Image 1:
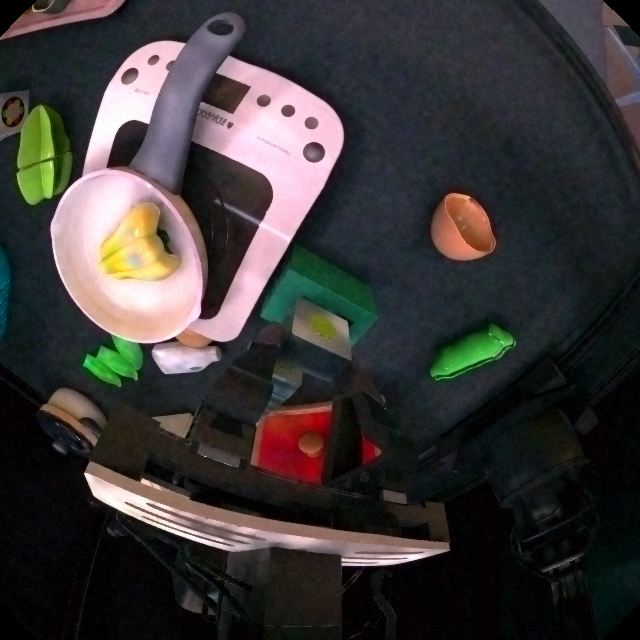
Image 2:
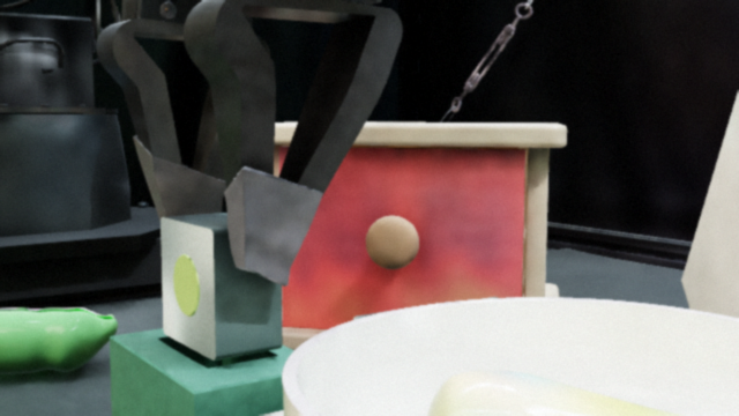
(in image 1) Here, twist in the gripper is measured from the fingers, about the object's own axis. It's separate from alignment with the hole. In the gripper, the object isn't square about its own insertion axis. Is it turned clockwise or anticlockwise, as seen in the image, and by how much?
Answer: anticlockwise, 2°
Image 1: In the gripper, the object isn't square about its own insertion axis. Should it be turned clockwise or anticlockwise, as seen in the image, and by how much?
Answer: clockwise, 2°
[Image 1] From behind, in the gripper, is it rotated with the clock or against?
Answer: against
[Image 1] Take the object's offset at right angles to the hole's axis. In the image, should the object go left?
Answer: No
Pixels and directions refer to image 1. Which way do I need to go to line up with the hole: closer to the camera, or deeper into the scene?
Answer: Deeper into the scene.
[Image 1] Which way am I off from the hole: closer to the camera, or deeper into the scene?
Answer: Closer to the camera.
